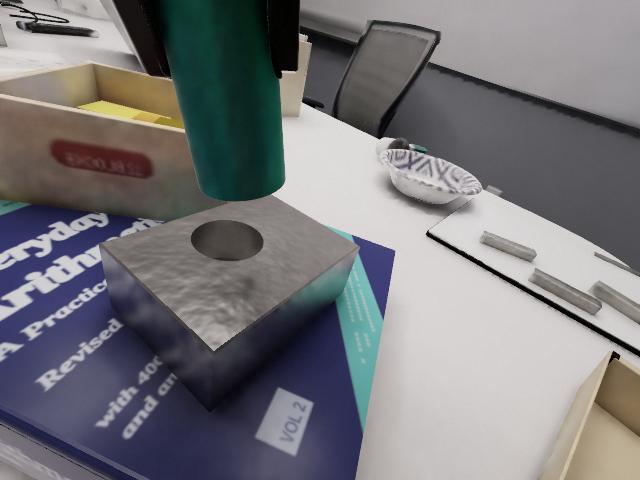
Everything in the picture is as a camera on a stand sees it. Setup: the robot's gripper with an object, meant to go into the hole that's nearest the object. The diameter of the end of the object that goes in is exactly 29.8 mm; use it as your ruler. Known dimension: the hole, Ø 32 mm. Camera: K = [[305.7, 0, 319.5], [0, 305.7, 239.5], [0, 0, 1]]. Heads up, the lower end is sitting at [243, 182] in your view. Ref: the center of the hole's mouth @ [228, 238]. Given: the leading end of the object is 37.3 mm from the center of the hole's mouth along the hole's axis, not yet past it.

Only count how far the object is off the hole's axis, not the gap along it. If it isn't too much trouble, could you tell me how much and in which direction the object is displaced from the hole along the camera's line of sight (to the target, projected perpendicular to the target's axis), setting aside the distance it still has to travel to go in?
17.0 mm toward the camera
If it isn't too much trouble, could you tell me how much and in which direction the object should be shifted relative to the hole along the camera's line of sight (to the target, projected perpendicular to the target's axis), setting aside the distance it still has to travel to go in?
17.0 mm away from the camera
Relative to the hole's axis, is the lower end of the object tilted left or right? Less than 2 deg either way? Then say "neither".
Right
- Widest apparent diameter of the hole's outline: 73 px
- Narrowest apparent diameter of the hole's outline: 41 px
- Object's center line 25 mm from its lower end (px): [231, 106]
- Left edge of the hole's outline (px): [191, 235]
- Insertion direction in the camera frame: [-0.23, 0.81, 0.54]
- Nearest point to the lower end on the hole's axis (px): [234, 162]
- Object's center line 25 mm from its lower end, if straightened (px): [251, 108]
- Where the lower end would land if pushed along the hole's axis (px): [235, 263]
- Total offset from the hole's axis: 17.4 mm
